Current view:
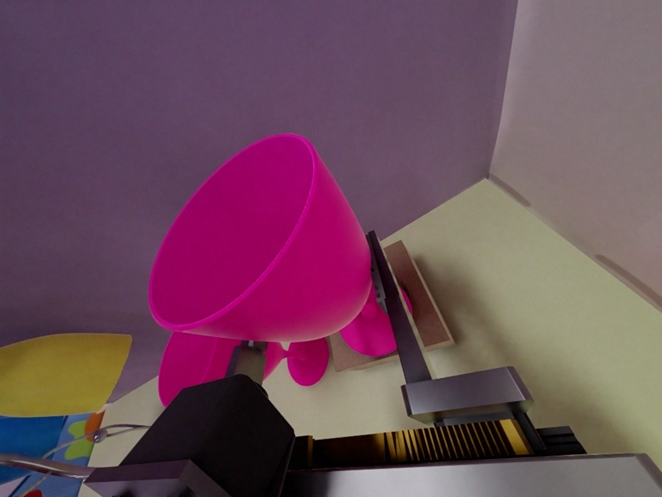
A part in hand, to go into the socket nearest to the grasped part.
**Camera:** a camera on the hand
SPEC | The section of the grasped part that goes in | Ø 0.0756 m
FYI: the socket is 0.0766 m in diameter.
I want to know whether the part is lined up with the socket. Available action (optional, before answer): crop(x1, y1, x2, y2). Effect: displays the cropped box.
crop(100, 80, 460, 440)
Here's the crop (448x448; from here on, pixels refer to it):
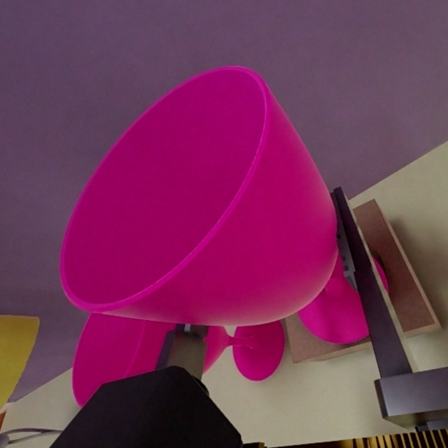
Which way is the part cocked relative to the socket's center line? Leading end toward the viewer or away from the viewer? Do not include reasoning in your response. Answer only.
Away
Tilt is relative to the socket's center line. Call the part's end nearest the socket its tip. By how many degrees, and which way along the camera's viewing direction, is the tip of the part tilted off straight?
2° away from the camera
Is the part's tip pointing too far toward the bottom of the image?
Yes
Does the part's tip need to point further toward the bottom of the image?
No
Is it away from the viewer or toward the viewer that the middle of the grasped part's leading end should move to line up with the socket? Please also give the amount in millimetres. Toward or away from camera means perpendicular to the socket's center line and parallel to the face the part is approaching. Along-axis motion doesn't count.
8.6 mm away
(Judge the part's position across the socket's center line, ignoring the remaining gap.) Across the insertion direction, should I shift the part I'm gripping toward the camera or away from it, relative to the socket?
I should shift it away from the camera.
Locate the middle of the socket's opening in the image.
(338, 276)
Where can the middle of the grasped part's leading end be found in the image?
(337, 289)
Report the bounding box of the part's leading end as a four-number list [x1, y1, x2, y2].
[294, 244, 388, 343]
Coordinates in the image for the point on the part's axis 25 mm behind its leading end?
(326, 282)
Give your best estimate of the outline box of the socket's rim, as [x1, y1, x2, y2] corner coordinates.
[299, 234, 385, 326]
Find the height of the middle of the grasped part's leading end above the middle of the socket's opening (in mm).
11.8
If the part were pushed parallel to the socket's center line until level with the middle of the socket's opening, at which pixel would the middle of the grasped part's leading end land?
(342, 292)
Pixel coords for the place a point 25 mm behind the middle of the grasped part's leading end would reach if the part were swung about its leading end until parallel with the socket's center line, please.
(324, 283)
